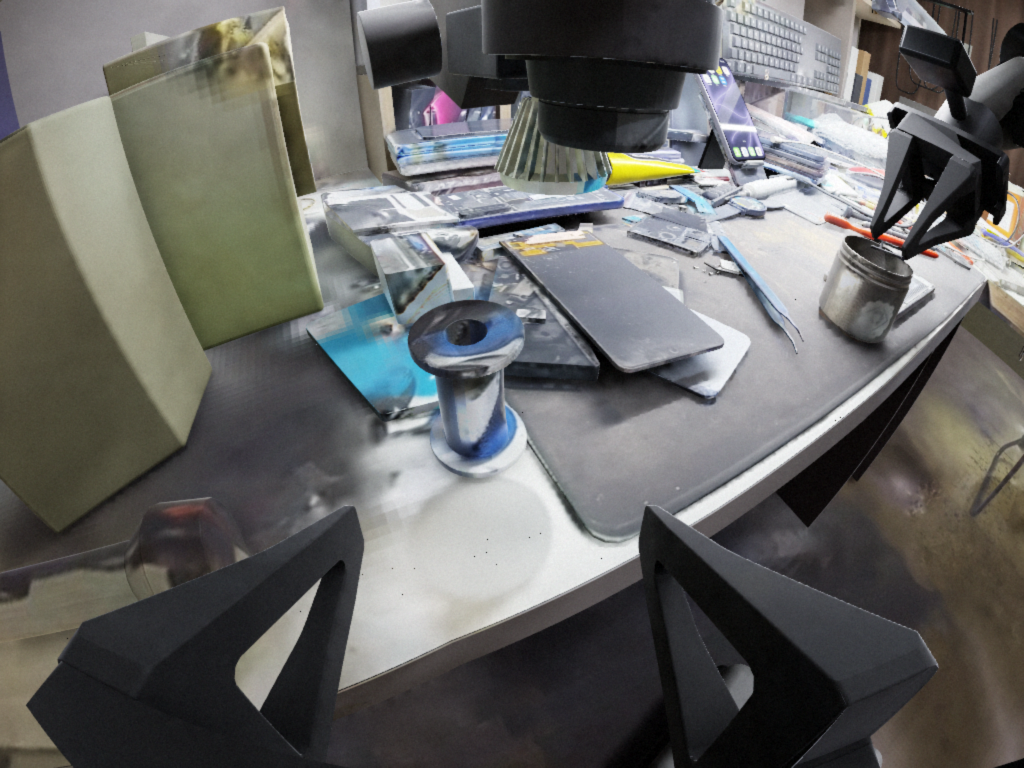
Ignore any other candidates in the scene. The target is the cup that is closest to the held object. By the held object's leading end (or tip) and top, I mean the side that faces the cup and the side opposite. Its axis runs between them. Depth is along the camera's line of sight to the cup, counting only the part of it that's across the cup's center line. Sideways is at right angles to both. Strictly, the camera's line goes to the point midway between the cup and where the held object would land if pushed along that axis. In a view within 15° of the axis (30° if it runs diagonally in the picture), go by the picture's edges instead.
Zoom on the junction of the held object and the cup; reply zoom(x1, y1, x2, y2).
zoom(820, 180, 980, 340)
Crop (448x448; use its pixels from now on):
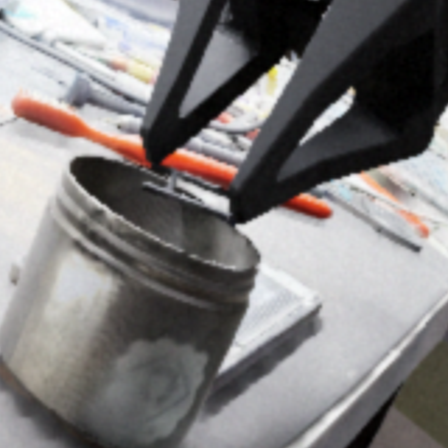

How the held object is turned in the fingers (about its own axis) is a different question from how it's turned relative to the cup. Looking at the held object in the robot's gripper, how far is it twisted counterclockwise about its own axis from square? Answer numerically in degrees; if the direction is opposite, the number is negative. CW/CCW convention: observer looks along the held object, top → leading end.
30

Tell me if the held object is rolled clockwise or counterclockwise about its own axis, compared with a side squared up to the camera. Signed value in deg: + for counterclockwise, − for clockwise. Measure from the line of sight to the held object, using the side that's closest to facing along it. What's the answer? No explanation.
3

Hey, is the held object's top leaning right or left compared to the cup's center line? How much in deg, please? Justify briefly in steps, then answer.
Leading end at (190, 195)
10 mm back along its center line: (199, 161)
If it were straight, that would be at (203, 160)
The difference has a component of 3.5 px left
At about 3.88 px/mm, that's 3.5 / 3.88 = 0.9 mm
Its top leans asin(0.9 / 10) = 5° that way, so its leading end points right
Answer: Left, 5 degrees

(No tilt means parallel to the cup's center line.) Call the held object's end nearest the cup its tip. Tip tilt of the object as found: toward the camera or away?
As found, the tip is tilted 12° away from the camera.

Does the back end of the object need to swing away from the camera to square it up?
Yes

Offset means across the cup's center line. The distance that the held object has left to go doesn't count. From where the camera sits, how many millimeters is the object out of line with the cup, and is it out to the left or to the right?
5.2 mm, to the right

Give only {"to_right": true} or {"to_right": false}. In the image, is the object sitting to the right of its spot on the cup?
{"to_right": true}

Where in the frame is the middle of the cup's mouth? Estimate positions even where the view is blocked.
(164, 208)

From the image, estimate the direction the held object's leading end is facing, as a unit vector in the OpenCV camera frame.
[0.23, 0.67, 0.71]

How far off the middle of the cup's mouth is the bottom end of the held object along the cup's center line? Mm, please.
5.2 mm

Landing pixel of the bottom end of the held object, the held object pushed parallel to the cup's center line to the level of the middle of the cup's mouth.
(183, 213)
